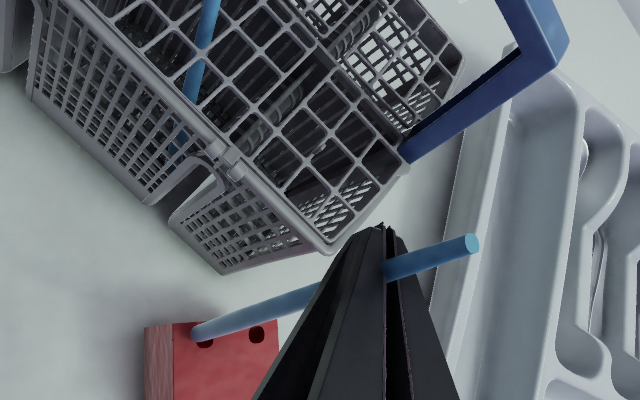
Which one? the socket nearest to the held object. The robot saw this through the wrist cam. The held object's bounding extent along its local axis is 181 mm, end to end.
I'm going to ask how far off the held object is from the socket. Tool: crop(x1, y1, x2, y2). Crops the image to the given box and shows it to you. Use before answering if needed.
crop(140, 290, 240, 390)
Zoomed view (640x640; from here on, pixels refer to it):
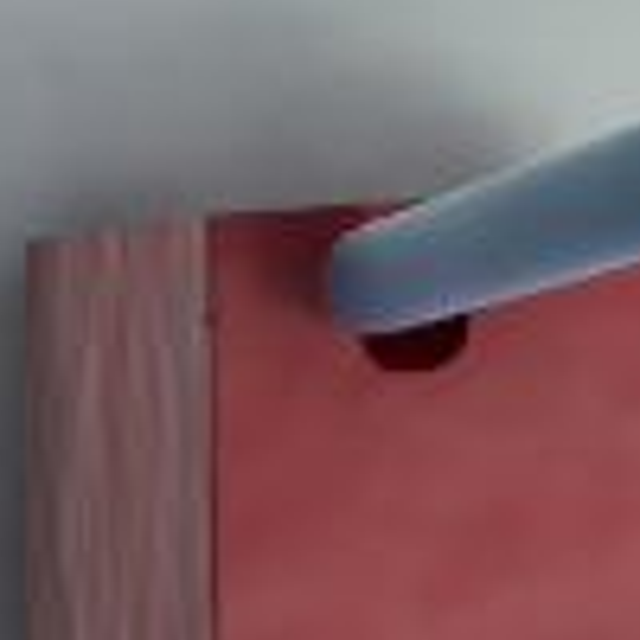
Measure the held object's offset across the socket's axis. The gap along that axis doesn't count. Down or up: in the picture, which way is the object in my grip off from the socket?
up
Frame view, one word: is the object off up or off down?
up
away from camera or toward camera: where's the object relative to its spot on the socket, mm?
toward camera, 4 mm
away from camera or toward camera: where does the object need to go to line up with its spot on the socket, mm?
away from camera, 4 mm
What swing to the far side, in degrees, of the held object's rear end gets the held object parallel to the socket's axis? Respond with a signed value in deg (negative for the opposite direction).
4
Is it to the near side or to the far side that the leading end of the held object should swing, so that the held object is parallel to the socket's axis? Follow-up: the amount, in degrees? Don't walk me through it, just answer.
4° to the near side
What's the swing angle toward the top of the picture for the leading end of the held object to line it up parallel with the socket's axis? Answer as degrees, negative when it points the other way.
4
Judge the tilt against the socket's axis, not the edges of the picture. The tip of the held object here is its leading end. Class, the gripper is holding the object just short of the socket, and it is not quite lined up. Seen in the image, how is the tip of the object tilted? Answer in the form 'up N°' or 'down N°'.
down 4°
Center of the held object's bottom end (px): [373, 281]
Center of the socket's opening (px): [414, 313]
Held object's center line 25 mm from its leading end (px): [471, 248]
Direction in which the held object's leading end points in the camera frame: [-0.44, 0.30, 0.85]
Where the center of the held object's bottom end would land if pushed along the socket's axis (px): [355, 282]
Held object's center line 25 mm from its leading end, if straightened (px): [495, 271]
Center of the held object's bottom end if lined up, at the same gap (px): [432, 312]
